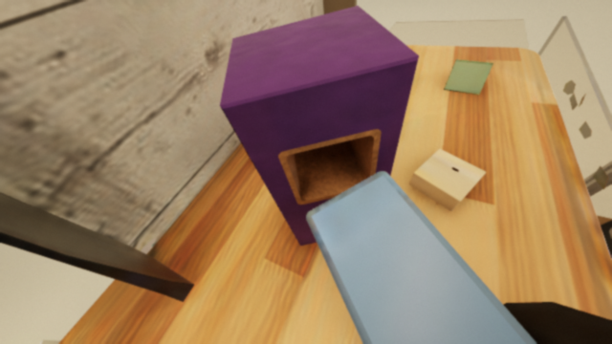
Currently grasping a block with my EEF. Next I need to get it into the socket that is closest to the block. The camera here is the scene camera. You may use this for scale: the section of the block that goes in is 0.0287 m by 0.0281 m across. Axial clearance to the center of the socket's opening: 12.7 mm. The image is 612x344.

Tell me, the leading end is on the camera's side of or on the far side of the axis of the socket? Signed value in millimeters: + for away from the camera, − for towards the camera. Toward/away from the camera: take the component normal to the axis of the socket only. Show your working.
Leading end at x=349, y=206, socket at x=332, y=173
Gap along the axis ≈ 12.7 mm
Pushed straight in, it lands at x=340, y=178
Its miss has a component of 6.8 px away from the camera
Scale that way ≈ 1.53 px/mm
Offset = 6.8 / 1.53 = 4.4 mm
Final answer: 4.4
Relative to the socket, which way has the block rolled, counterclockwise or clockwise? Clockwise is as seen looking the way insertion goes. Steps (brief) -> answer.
Across its leading end, its midline runs from x=315, y=225 to x=384, y=186
Matched to the socket, that would run from x=313, y=223 to x=383, y=190
So it's rolled about 10° counterclockwise
Final answer: counterclockwise
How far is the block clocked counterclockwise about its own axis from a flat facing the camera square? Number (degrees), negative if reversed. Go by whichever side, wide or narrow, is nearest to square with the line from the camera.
-4
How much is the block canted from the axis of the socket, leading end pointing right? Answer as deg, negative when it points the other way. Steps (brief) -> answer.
Leading end at x=349, y=206
30 mm back along its center line: x=406, y=296
If it were straight, that would be at x=382, y=305
The difference has a component of 26.6 px right
At about 3.86 px/mm, that's 26.6 / 3.86 = 6.9 mm
Its back end leans asin(6.9 / 30) = 13° that way, so its leading end points left
Final answer: -13
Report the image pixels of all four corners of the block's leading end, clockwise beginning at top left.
x=302, y=212, x=383, y=166, x=384, y=202, x=324, y=235
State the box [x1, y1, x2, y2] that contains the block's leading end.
[302, 166, 384, 235]
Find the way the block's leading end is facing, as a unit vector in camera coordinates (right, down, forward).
[-0.39, -0.71, 0.59]
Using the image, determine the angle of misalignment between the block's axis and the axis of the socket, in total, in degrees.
14°
